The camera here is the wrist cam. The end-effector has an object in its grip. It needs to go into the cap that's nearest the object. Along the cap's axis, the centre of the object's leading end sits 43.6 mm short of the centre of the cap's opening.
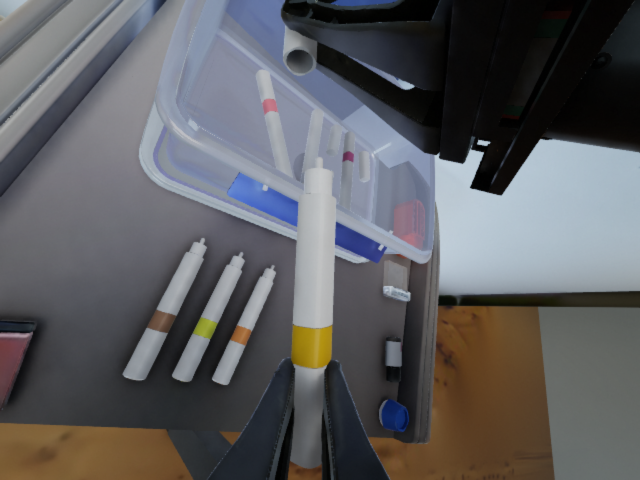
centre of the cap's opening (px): (299, 61)
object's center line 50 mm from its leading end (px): (313, 293)
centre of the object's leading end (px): (319, 157)

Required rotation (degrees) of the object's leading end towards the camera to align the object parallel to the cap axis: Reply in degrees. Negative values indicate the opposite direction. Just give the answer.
-7

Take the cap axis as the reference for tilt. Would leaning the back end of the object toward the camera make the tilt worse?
No
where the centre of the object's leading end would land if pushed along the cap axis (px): (322, 61)
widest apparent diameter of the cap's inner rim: 27 px
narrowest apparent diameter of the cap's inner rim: 23 px

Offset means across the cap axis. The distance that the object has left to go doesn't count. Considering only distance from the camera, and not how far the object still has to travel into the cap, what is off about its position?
It is too close to the camera

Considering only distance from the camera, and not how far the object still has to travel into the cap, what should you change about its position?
Move it farther from the camera

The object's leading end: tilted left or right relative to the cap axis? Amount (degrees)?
0°
